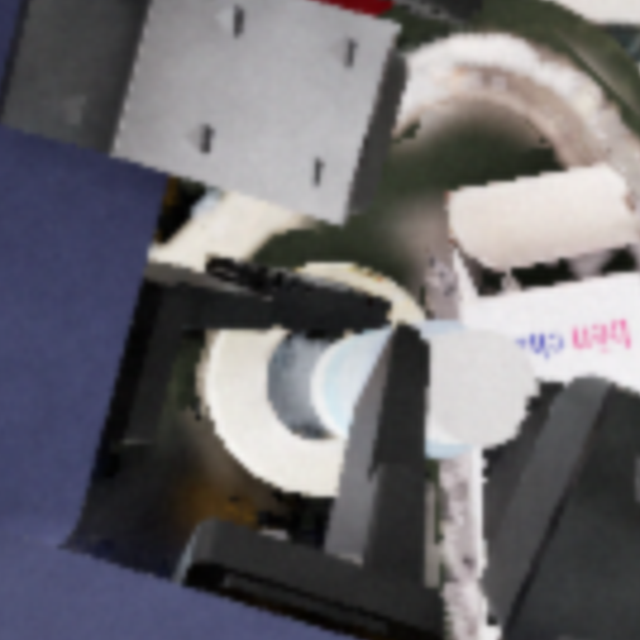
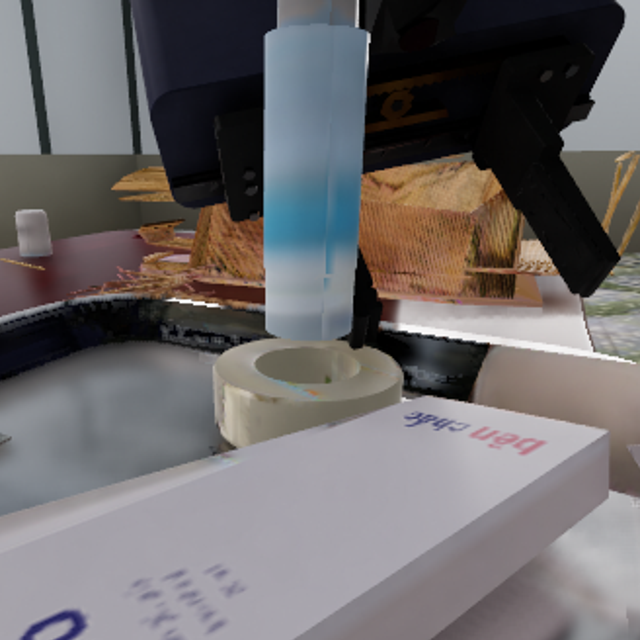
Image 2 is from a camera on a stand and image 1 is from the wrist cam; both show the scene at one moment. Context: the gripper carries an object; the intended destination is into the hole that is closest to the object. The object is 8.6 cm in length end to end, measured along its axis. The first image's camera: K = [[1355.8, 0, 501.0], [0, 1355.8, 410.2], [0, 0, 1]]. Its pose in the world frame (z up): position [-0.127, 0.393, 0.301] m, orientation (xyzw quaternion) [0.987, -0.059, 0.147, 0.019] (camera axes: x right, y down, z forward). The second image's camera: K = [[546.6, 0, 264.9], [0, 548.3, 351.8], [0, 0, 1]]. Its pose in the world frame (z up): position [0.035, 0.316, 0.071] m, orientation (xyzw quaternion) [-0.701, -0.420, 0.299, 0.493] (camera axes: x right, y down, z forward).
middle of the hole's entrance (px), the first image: [330, 378]
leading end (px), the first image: [362, 389]
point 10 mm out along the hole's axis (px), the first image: [338, 378]
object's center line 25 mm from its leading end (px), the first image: [389, 388]
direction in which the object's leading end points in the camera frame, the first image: [-0.29, -0.01, 0.96]
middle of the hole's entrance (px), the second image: [307, 364]
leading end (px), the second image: [308, 327]
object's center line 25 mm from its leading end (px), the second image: [311, 223]
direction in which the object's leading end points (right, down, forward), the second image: [0.00, 0.94, 0.33]
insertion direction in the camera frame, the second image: [0.00, 0.94, 0.34]
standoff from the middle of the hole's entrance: 11.6 mm
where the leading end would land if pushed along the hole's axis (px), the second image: [307, 371]
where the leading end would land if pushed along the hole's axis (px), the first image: [351, 388]
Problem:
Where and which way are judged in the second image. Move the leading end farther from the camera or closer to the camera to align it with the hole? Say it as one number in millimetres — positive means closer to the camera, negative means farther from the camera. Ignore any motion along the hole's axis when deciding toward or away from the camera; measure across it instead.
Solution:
-5.1
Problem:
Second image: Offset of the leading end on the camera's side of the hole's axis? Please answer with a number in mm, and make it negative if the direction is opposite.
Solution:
+5.1
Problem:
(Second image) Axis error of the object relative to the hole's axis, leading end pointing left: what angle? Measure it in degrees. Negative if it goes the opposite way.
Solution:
+0.4
